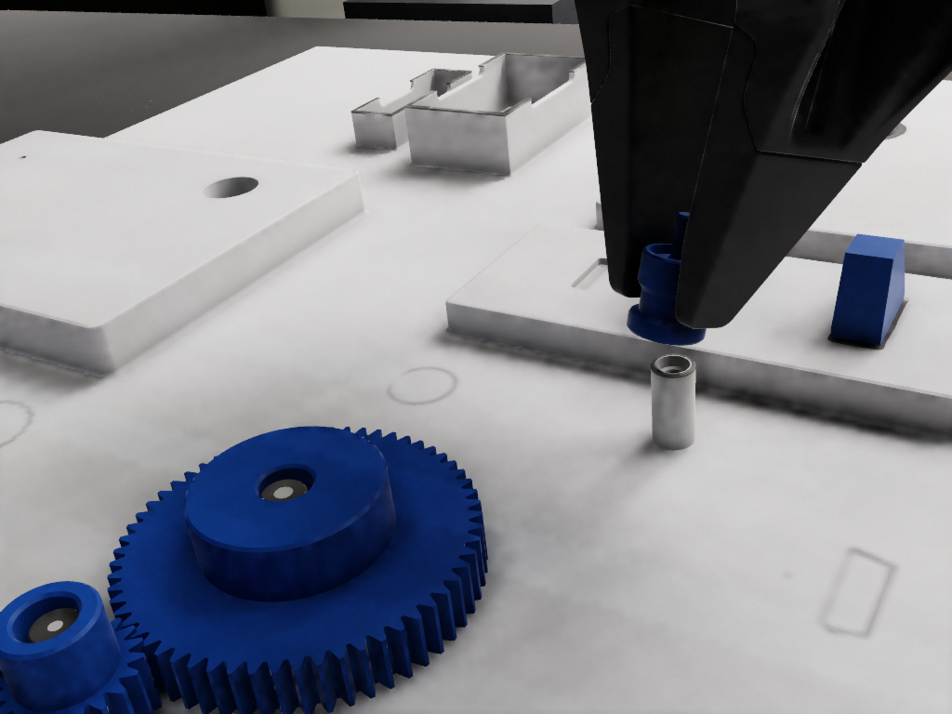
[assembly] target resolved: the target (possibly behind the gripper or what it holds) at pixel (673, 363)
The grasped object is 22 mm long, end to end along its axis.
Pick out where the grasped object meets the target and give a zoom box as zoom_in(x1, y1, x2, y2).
zoom_in(550, 190, 800, 440)
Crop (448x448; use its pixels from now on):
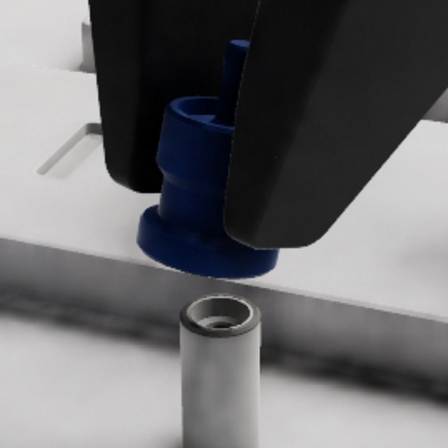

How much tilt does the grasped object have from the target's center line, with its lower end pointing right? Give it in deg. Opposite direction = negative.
-11

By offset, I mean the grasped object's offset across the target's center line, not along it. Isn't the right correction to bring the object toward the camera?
No

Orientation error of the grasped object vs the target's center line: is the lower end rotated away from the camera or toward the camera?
toward

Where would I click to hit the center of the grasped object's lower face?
[205, 255]

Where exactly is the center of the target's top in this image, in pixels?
[219, 312]

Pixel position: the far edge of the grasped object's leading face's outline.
[202, 233]

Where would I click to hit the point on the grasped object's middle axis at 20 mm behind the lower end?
[241, 66]

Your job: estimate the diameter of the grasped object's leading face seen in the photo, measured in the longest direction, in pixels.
142 px

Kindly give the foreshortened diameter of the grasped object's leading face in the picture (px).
43 px

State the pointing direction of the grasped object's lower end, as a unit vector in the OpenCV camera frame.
[-0.12, 0.93, 0.36]

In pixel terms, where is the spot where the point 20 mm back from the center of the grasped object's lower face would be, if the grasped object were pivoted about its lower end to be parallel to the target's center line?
[203, 76]
